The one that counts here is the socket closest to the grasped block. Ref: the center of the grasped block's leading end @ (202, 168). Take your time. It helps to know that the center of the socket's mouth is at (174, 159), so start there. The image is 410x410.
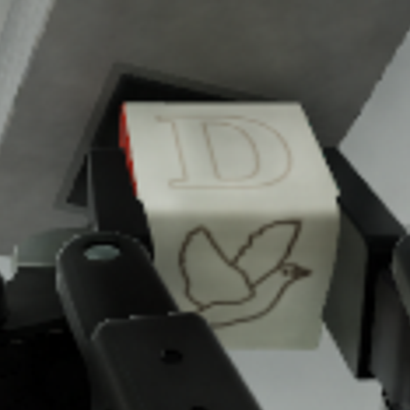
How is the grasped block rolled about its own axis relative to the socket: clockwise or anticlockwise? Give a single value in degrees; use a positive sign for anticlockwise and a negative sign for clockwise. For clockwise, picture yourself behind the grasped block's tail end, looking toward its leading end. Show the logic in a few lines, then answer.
Across its leading end, its midline runs from (117, 168) to (288, 168)
Matched to the socket, that would run from (122, 148) to (281, 188)
So it's rolled about 17° anticlockwise
So: 17
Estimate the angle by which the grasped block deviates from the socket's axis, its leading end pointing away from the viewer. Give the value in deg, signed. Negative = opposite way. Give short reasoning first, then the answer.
Leading end at (202, 168)
20 mm back along its center line: (222, 243)
If it were straight, that would be at (224, 249)
The difference has a component of 5.6 px toward the viewer
At about 4.4 px/mm, that's 5.6 / 4.4 = 1.3 mm
Its tail end leans asin(1.3 / 20) = 4° that way, so its leading end points away from the viewer
So: 4
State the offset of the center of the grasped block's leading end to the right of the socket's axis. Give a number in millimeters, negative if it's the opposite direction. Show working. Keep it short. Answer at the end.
Leading end at (202, 168), socket at (174, 159)
Gap along the axis ≈ 1.7 mm
Pushed straight in, it lands at (201, 162)
Its miss has a component of 24.9 px to the right
Scale that way ≈ 5.59 px/mm
Offset = 24.9 / 5.59 = 4.5 mm
So: 4.5
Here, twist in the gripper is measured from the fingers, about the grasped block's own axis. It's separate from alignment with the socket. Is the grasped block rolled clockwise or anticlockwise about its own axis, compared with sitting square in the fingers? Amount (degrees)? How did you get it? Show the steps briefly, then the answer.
Across its leading end, its midline runs from (117, 168) to (288, 168)
Square in the fingers, that would run from (117, 169) to (288, 167)
So it's rolled about 1° clockwise
So: 1 deg clockwise
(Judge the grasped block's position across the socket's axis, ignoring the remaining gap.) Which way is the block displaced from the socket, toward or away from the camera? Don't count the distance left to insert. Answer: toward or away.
away
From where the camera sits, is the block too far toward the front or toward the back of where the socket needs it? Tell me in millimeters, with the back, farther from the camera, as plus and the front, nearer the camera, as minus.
+2.0 mm
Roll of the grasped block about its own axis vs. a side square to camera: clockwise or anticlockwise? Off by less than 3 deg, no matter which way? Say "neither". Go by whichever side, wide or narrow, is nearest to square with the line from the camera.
clockwise
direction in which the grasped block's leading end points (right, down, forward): [0.00, -0.50, 0.87]
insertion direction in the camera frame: [-0.02, -0.55, 0.84]
